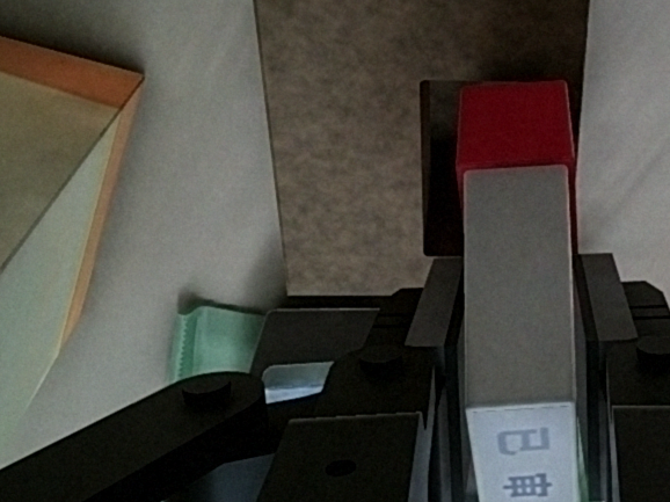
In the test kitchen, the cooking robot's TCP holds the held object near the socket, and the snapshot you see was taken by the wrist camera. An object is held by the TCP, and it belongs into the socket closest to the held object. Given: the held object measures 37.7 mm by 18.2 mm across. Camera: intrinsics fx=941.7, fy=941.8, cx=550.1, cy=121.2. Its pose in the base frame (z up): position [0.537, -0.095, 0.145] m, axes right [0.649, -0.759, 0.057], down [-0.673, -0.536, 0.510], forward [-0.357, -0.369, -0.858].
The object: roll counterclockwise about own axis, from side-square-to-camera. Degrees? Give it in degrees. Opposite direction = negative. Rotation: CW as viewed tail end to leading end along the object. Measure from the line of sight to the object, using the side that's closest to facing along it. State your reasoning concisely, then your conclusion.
Across its leading end, its midline runs from (470, 171) to (570, 165)
Square to the camera, that would run from (470, 170) to (570, 167)
So it's rolled about 3° counterclockwise
=> 3

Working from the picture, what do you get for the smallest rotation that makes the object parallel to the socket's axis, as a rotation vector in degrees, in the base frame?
[-2, 4, 0]

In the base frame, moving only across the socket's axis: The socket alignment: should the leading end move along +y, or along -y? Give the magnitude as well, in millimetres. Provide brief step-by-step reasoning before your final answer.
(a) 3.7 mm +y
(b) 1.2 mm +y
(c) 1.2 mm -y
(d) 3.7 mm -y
Move right ≈ -8.3 mm, along [0.64, -0.77, 0.00]
Move to the far side ≈ 4.2 mm, along [-0.77, -0.64, 0.00]
y: -8.3 × -0.77 + 4.2 × -0.64 = 3.7 mm
=> a

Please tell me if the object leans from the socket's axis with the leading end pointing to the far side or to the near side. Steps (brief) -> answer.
If it were straight, the object would be seen about 34° from end-on
It's seen about 38° from end-on
Its tail end leans 38 - 34 = 4° to the far side, so its leading end points to the near side
=> near side

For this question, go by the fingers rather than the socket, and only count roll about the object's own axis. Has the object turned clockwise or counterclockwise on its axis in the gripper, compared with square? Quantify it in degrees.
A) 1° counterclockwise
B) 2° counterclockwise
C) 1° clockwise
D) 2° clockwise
B

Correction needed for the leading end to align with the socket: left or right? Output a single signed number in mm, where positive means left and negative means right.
8.3

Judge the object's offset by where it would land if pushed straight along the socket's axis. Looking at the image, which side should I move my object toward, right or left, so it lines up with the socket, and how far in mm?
Left, 8.3 mm

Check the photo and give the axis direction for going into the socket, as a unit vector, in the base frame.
[0.00, 0.00, -1.00]

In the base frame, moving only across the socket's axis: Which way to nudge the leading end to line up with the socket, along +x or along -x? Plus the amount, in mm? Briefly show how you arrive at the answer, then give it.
Move right ≈ -8.3 mm, along [0.64, -0.77, 0.00]
Move to the far side ≈ 4.2 mm, along [-0.77, -0.64, 0.00]
x: -8.3 × 0.64 + 4.2 × -0.77 = -8.5 mm
=> -x, 8.5 mm

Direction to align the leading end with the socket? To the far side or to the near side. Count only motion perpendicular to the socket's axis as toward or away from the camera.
far side

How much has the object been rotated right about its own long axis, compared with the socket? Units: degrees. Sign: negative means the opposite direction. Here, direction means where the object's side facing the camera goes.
-6

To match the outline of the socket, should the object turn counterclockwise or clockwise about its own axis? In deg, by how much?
clockwise, 6°

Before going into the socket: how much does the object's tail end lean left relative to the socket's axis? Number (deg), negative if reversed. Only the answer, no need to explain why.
1

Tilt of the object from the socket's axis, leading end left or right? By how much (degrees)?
right, 1°

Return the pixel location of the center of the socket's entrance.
(475, 173)

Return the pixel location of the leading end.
(520, 168)

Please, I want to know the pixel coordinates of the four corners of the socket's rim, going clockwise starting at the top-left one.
(419, 79), (533, 81), (525, 257), (423, 256)

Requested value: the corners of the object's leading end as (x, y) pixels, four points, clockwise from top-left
(460, 85), (566, 79), (573, 242), (479, 247)

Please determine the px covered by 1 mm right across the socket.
5.3

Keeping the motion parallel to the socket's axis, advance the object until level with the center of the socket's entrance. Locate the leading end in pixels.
(519, 154)

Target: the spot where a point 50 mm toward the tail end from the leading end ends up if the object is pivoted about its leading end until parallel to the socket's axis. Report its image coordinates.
(531, 371)
